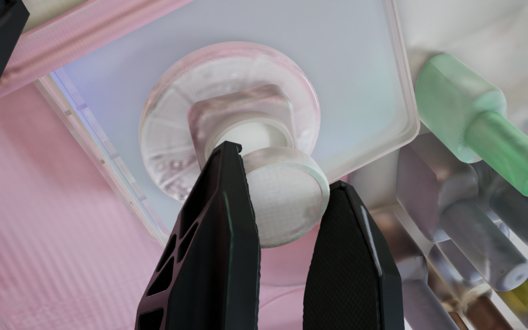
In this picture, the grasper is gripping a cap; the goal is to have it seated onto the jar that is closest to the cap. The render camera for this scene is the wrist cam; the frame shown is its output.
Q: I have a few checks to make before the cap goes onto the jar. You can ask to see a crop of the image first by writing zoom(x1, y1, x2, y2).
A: zoom(190, 80, 360, 250)
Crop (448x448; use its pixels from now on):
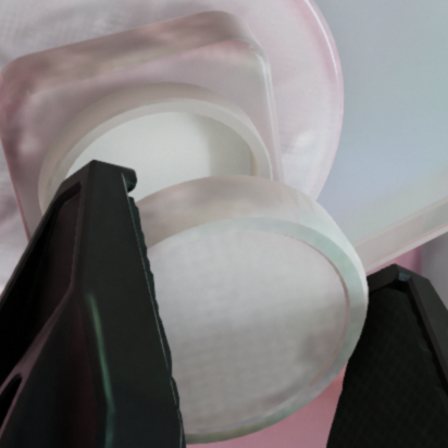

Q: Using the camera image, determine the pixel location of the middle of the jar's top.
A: (162, 196)

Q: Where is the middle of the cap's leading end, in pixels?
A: (206, 298)

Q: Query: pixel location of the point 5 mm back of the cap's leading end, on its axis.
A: (220, 327)

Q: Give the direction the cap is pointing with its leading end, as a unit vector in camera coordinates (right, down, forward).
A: [-0.28, -0.55, 0.79]

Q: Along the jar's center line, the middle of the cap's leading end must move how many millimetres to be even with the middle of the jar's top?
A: 15.8 mm

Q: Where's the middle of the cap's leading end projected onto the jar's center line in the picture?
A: (202, 283)

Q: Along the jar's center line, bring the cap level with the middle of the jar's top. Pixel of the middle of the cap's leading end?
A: (165, 211)

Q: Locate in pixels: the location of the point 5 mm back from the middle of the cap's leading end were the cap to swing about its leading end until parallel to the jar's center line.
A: (220, 328)

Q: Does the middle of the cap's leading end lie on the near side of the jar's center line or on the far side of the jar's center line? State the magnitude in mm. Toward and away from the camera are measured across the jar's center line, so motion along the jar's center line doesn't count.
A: far side, 2.1 mm

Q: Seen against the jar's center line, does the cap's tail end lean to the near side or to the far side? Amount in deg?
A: near side, 1.3°

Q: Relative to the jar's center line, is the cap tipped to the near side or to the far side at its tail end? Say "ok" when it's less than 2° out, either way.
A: ok

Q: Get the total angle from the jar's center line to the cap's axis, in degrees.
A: 1.4°
